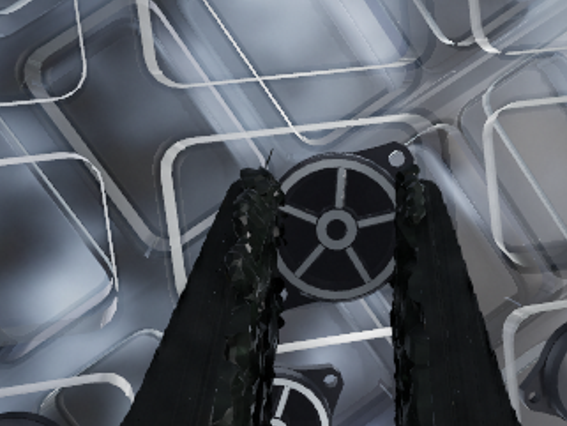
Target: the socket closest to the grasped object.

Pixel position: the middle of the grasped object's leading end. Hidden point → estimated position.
(338, 224)
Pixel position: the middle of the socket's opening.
(311, 213)
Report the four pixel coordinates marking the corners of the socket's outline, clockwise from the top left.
(152, 140), (439, 107), (458, 281), (178, 323)
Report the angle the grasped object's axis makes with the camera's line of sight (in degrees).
5°
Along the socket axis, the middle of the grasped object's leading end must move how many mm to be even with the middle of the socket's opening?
Unclear when looking along the axis: probably 7 to 21 mm. A look from the side would help.
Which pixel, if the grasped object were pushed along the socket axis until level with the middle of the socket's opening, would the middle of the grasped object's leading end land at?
(325, 214)
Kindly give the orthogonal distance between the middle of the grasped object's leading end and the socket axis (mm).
2.1 mm
